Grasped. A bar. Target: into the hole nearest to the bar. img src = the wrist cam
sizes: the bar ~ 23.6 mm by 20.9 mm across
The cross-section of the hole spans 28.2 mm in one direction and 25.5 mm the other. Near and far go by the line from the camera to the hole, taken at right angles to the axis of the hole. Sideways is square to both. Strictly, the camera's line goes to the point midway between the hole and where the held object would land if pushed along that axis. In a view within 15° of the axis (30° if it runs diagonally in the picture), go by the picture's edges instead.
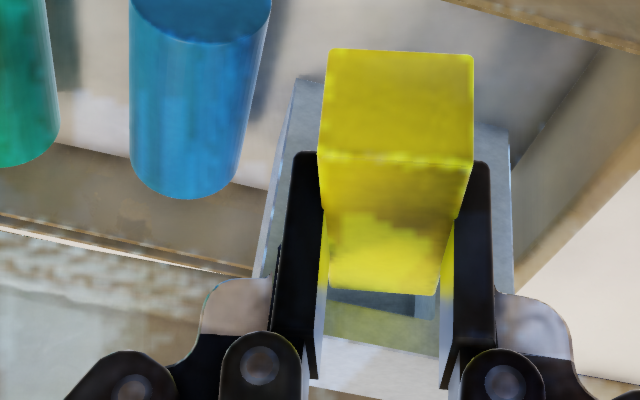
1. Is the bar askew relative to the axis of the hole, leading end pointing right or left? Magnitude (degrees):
right, 10 degrees
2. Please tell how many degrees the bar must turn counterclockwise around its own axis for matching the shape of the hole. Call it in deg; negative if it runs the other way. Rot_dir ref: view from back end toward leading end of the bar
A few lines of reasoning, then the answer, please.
Across its leading end, its midline runs from [332, 246] to [436, 253]
Matched to the hole, that would run from [332, 244] to [436, 255]
So it's rolled about 2° counterclockwise
=> -2
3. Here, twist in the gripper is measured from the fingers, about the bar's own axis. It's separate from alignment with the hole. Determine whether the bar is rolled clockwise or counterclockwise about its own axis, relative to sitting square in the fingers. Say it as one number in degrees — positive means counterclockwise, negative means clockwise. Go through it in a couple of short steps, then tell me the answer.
Across its leading end, its midline runs from [332, 246] to [436, 253]
Square in the fingers, that would run from [332, 246] to [436, 253]
So it's rolled about 0°
=> 0
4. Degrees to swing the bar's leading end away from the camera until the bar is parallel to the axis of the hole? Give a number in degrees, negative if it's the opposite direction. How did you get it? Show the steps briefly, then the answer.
Leading end at [384, 250]
50 mm back along its center line: [394, 136]
If it were straight, that would be at [467, 113]
The difference has a component of 48.6 px closer to the camera
At about 4.33 px/mm, that's 48.6 / 4.33 = 11.2 mm
Its back end leans asin(11.2 / 50) = 13° that way, so its leading end points farther from the camera
=> -13
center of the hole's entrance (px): [378, 259]
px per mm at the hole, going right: 4.3
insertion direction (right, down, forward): [-0.22, 0.53, 0.82]
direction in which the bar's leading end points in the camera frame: [0.04, 0.44, 0.90]
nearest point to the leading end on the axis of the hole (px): [384, 250]
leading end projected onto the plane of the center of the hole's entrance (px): [378, 258]
